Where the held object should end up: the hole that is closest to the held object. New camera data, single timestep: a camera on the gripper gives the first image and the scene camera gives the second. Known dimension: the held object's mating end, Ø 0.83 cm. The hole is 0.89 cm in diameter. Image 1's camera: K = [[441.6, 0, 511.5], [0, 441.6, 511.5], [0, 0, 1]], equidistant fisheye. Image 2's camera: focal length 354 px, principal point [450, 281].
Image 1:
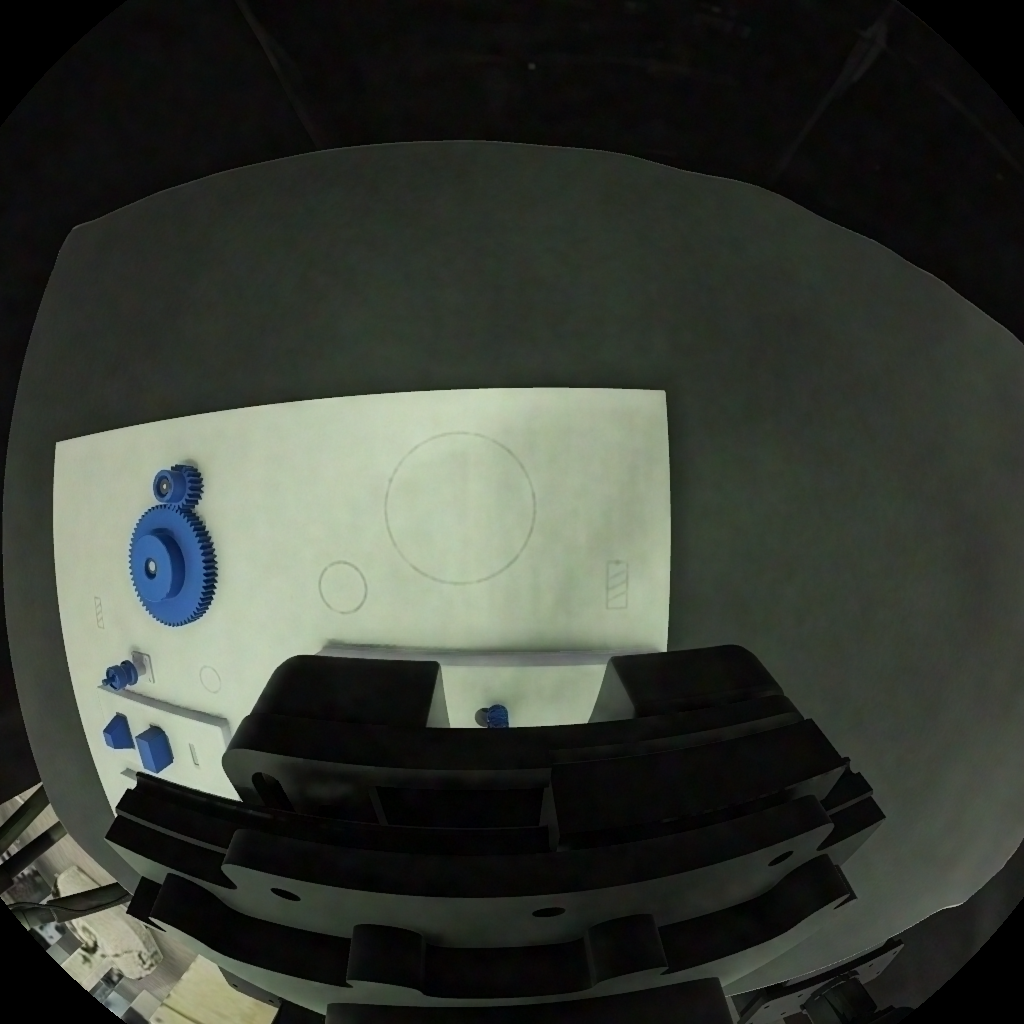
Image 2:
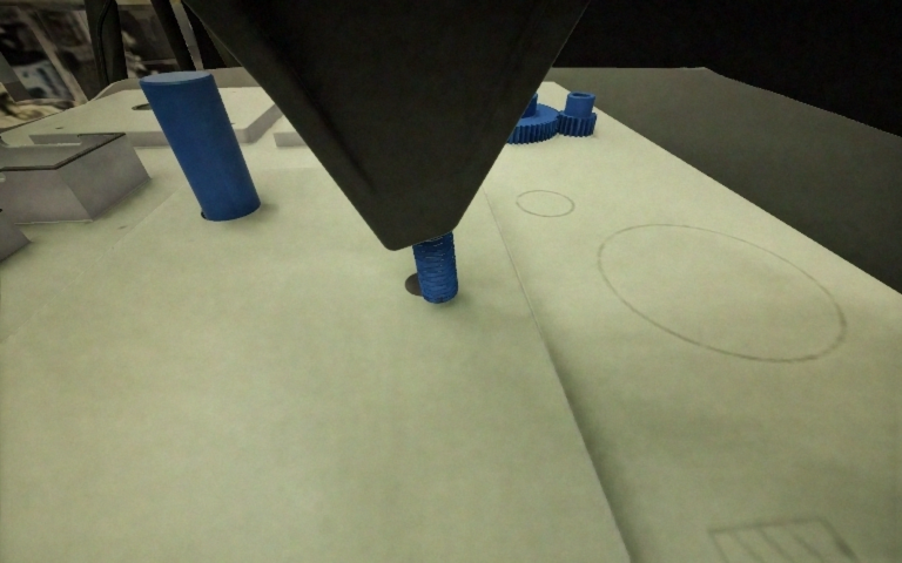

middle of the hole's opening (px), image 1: [485, 717]
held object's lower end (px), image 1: [497, 712]
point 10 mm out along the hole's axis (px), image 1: [483, 729]
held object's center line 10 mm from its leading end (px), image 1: [497, 725]
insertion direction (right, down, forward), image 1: [0.03, 0.00, 1.00]
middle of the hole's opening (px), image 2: [424, 282]
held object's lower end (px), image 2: [439, 290]
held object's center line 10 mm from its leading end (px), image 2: [434, 255]
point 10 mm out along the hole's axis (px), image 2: [422, 247]
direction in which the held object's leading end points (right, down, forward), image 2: [0.09, 0.71, 0.70]
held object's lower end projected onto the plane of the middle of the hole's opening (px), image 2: [440, 295]
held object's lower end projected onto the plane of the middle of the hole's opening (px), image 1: [497, 710]

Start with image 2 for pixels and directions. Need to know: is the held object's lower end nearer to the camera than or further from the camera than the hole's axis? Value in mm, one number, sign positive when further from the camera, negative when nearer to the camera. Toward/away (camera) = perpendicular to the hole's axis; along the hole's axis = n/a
-5

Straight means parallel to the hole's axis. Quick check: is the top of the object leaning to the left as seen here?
Yes.

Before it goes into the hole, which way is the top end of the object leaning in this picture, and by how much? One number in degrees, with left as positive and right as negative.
5.3°

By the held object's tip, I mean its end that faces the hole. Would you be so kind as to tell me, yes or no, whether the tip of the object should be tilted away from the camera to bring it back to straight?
No

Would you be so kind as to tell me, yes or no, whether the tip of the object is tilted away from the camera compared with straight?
Yes
